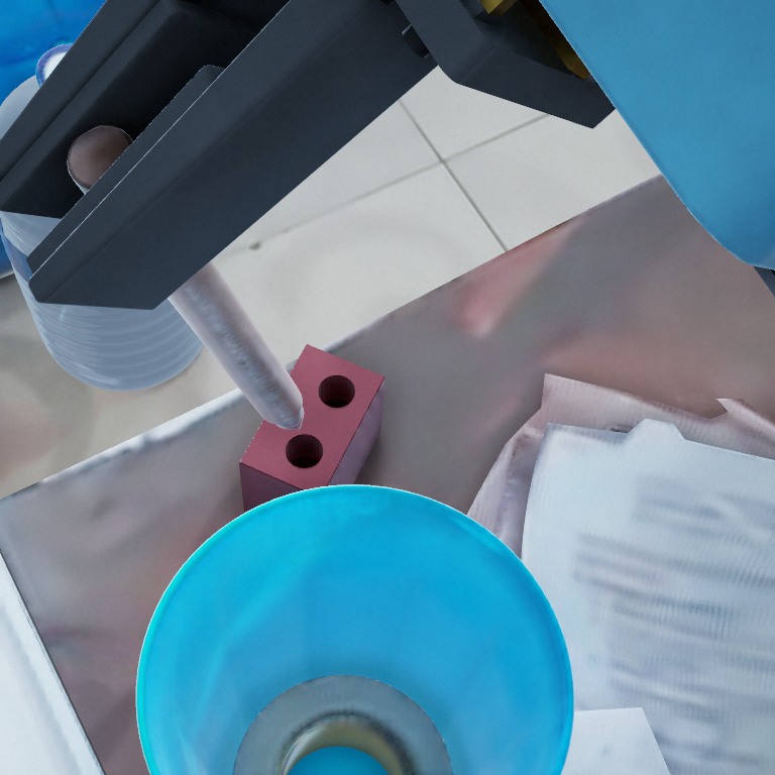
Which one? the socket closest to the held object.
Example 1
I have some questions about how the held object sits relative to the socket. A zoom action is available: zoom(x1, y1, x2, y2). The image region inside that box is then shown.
zoom(180, 310, 360, 490)
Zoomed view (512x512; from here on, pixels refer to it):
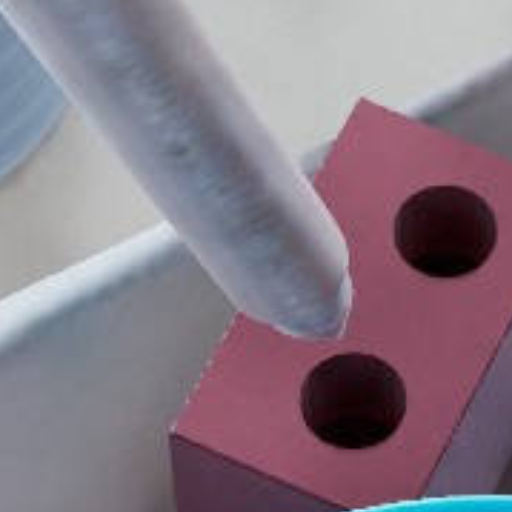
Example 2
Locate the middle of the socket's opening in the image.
(353, 400)
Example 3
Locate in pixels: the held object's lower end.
(337, 335)
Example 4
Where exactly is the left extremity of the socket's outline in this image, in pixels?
(298, 402)
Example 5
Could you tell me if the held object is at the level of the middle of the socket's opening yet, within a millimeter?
No
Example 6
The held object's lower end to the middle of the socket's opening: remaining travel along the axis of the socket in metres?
0.0089 m
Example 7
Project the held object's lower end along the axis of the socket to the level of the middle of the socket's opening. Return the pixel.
(338, 384)
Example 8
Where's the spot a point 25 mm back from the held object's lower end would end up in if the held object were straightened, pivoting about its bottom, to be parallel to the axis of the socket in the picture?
(333, 183)
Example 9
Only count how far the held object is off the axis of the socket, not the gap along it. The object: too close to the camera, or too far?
Too far
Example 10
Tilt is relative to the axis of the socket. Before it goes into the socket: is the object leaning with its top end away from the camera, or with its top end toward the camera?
toward
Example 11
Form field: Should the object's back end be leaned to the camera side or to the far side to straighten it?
The back end should be leaned 11° to the far side.
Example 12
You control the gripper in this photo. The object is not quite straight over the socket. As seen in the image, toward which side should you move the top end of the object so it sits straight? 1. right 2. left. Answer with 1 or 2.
1
